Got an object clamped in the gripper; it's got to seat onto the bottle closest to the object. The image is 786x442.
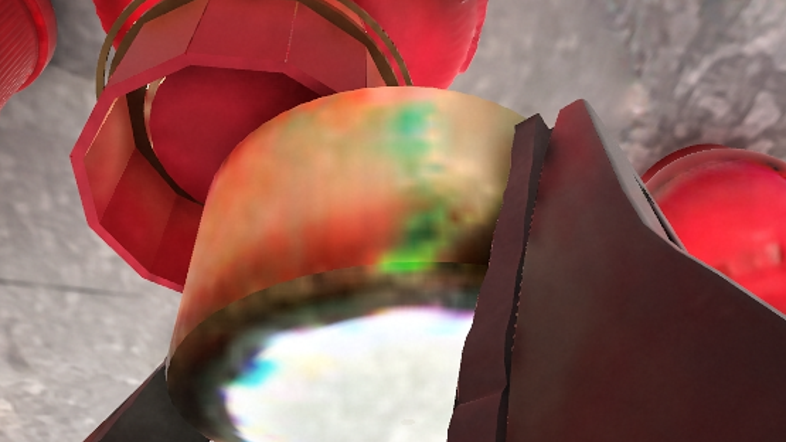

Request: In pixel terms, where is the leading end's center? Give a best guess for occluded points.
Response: (399, 231)
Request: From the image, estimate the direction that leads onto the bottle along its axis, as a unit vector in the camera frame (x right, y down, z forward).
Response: [-0.10, -0.65, 0.75]
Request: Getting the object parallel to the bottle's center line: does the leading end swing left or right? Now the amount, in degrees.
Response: Right, 1°
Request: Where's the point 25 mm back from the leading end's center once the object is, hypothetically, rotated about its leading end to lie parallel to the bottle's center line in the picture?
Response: (411, 402)
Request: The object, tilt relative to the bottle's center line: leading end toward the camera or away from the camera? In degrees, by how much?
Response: Toward, 10°
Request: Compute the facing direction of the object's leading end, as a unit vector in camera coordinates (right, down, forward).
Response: [-0.09, -0.77, 0.63]
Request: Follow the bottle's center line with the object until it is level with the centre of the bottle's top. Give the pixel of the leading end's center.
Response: (397, 202)
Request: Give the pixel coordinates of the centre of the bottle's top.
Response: (244, 201)
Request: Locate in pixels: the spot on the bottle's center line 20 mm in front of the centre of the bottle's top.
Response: (219, 320)
